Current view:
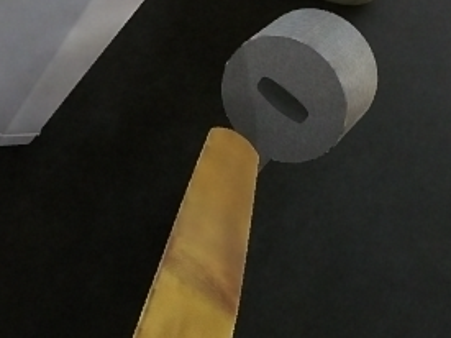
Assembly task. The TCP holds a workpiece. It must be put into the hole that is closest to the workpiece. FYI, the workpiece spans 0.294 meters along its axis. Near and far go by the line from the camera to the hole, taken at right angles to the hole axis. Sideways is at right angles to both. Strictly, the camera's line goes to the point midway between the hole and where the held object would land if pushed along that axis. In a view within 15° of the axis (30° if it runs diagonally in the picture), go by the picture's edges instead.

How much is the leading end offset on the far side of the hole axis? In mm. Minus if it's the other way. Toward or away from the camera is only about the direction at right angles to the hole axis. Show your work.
Leading end at (234, 140), hole at (282, 100)
Gap along the axis ≈ 34.2 mm
Pushed straight in, it lands at (273, 106)
Its miss has a component of 10.6 px further from the camera
Scale that way ≈ 2.23 px/mm
Offset = 10.6 / 2.23 = 4.8 mm
So: 4.8
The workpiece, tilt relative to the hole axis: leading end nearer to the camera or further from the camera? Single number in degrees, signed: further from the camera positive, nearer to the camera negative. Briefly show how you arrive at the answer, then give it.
Leading end at (234, 140)
50 mm back along its center line: (219, 191)
If it were straight, that would be at (167, 200)
The difference has a component of 38.9 px nearer to the camera
At about 2.48 px/mm, that's 38.9 / 2.48 = 15.7 mm
Its rear end leans asin(15.7 / 50) = 18° that way, so its leading end points further from the camera
So: 18
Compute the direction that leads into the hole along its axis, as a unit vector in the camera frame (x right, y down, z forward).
[0.44, -0.37, 0.82]
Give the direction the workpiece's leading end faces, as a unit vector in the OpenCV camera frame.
[0.10, -0.30, 0.95]
